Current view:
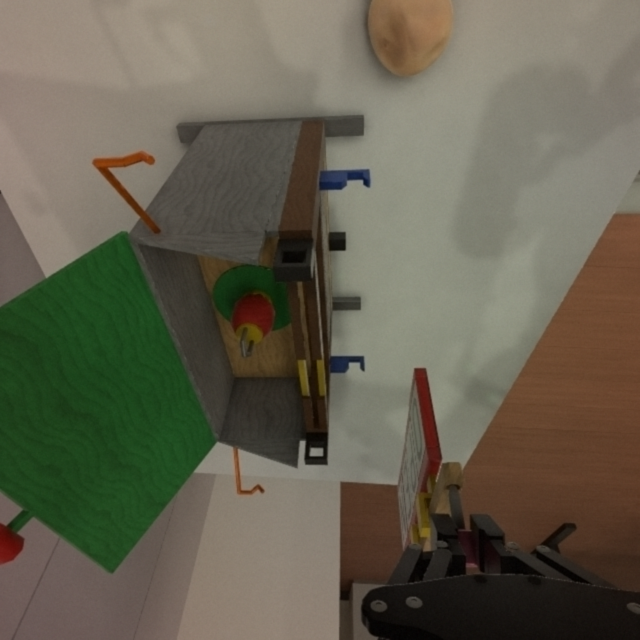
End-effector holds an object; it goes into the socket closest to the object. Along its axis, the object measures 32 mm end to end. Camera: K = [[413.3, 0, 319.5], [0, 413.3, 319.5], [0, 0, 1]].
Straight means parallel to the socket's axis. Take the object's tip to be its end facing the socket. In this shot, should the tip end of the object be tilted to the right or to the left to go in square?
It should be tilted to the left.
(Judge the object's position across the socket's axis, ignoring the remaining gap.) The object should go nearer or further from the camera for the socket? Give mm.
Further, 4 mm.
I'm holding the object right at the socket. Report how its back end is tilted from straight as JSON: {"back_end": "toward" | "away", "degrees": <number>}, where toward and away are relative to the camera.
{"back_end": "away", "degrees": 12}
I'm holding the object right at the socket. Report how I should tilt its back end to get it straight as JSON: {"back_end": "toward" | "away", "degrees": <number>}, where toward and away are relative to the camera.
{"back_end": "toward", "degrees": 12}
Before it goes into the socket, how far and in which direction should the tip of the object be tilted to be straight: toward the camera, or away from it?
12° away from the camera
